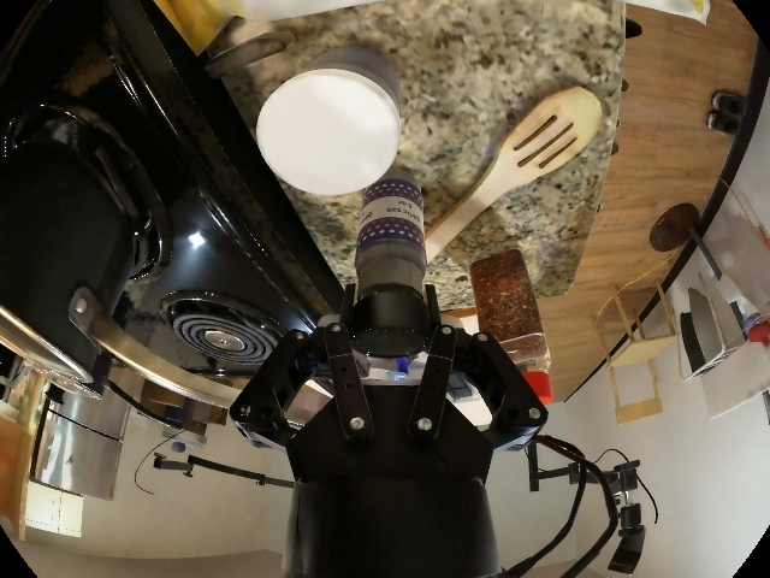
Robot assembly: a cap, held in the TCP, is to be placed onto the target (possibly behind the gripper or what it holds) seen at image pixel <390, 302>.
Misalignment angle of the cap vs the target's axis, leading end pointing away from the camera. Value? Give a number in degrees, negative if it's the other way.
-2

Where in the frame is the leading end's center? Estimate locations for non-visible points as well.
(391, 312)

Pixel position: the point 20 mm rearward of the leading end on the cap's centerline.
(390, 343)

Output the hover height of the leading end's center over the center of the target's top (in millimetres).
5.8 mm

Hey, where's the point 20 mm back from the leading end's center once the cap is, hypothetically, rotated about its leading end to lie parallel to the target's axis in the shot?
(390, 343)

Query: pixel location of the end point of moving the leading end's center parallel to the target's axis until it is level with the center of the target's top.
(391, 303)
